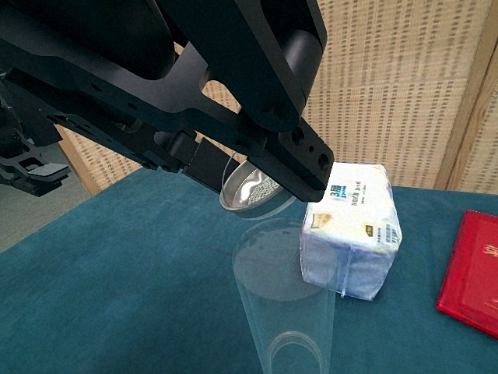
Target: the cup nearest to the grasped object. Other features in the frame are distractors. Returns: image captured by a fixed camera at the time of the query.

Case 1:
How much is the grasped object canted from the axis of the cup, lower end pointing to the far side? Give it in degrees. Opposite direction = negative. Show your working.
Lower end at (274, 191)
10 mm back along its center line: (264, 178)
If it were straight, that would be at (272, 175)
The difference has a component of 0.2 px to the near side
At about 0.98 px/mm, that's 0.2 / 0.98 = 0.2 mm
Its tail end leans asin(0.2 / 10) = 1° that way, so its lower end points to the far side
Final answer: +1
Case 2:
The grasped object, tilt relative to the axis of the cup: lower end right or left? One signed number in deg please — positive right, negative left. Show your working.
Lower end at (274, 191)
10 mm back along its center line: (264, 178)
If it were straight, that would be at (272, 175)
The difference has a component of 8.7 px left
At about 1.96 px/mm, that's 8.7 / 1.96 = 4.4 mm
Its tail end leans asin(4.4 / 10) = 26° that way, so its lower end points right
Final answer: +26
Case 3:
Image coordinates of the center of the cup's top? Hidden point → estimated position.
(282, 251)
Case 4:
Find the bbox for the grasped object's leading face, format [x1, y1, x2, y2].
[244, 166, 308, 220]
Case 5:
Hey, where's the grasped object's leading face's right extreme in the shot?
(308, 173)
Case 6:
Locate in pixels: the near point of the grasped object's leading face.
(277, 215)
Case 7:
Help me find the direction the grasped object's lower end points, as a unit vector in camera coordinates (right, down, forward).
[0.58, 0.69, 0.44]
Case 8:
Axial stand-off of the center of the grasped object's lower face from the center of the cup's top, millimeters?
46.6 mm
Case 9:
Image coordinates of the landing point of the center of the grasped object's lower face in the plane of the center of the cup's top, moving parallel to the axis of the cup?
(281, 251)
